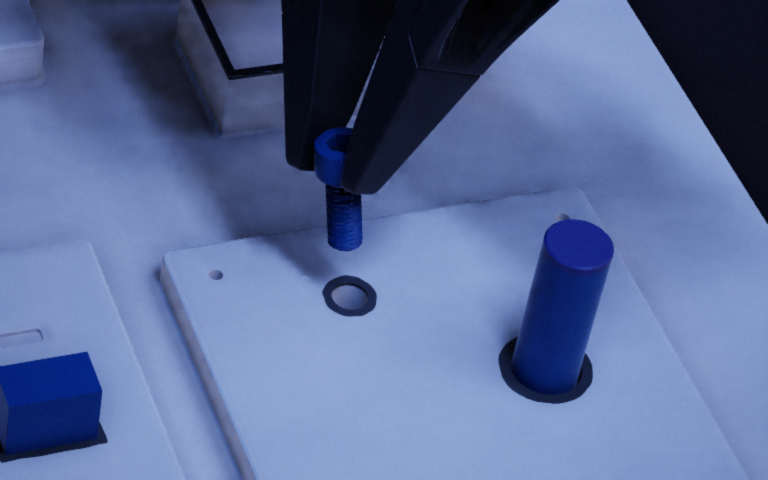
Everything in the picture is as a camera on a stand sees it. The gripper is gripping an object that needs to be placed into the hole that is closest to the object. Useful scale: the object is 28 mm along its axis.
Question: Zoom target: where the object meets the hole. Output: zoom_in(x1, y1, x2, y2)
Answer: zoom_in(160, 70, 420, 330)
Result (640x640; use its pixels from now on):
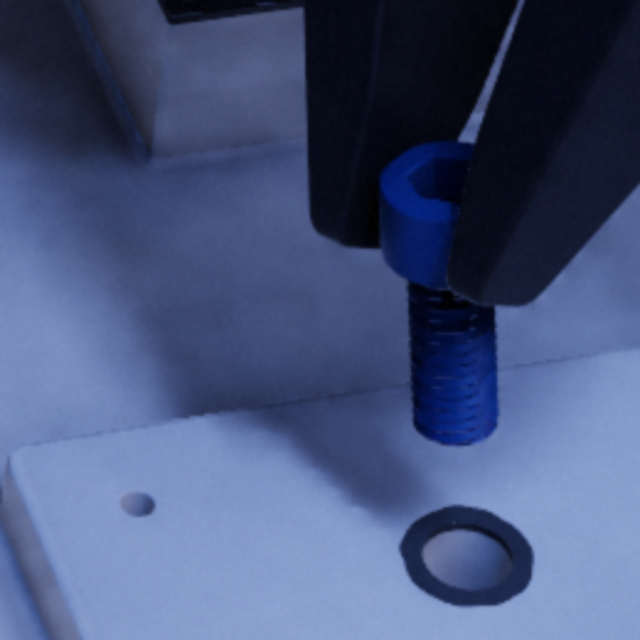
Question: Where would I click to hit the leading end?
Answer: [456, 422]
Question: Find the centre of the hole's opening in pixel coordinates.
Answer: [467, 556]
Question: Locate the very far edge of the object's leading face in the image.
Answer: [461, 396]
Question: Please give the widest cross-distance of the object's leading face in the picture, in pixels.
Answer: 86 px
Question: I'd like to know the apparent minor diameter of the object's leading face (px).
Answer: 53 px
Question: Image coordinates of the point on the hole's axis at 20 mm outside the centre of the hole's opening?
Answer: [496, 409]
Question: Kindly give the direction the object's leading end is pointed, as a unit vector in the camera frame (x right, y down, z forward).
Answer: [0.02, 0.79, 0.62]
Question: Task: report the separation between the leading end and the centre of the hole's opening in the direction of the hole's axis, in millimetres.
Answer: 17.8 mm
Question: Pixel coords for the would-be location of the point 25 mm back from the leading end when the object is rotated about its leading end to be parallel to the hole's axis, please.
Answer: [492, 230]
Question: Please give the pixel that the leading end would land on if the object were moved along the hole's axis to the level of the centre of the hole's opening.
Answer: [431, 553]
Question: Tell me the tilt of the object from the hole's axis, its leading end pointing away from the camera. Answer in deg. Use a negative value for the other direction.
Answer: -5.5
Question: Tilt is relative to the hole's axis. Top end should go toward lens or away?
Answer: toward
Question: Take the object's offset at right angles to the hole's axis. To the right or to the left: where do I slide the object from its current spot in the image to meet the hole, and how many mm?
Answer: To the right, 3.5 mm
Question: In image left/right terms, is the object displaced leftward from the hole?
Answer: Yes
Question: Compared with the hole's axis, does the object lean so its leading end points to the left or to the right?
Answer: right
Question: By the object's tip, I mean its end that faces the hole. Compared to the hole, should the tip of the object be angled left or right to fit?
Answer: Left.
